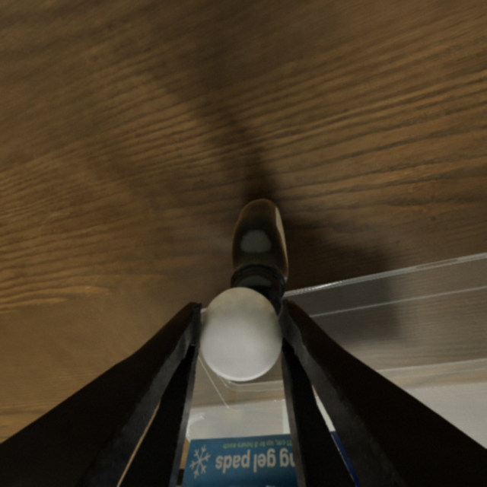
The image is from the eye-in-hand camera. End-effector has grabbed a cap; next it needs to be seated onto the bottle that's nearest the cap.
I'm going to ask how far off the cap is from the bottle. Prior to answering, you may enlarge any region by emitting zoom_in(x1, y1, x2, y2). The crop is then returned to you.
zoom_in(180, 260, 310, 390)
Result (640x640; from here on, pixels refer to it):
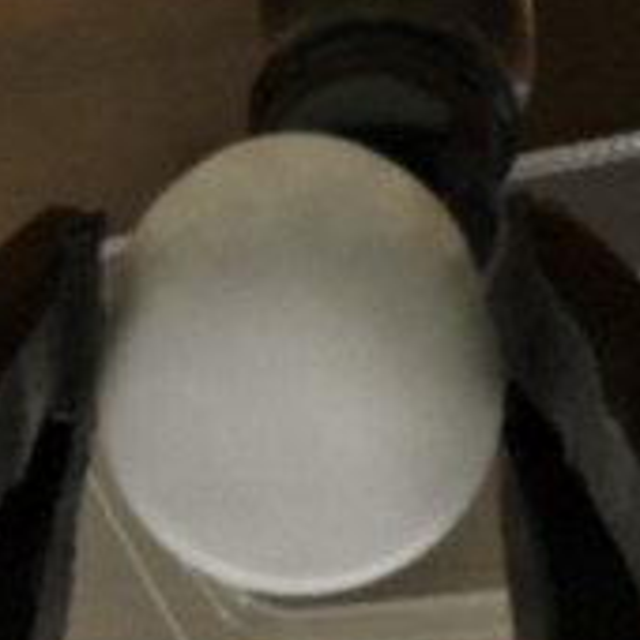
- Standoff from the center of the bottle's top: 10 mm
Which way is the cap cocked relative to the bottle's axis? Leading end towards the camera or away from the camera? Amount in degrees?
Away, 23.7°
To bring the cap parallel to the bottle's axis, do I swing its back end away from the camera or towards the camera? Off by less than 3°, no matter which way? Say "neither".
Away
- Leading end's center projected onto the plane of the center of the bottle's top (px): (310, 218)
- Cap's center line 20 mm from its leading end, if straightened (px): (260, 488)
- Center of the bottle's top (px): (371, 222)
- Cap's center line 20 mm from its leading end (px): (301, 395)
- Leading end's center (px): (296, 292)
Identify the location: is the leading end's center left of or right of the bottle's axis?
Left
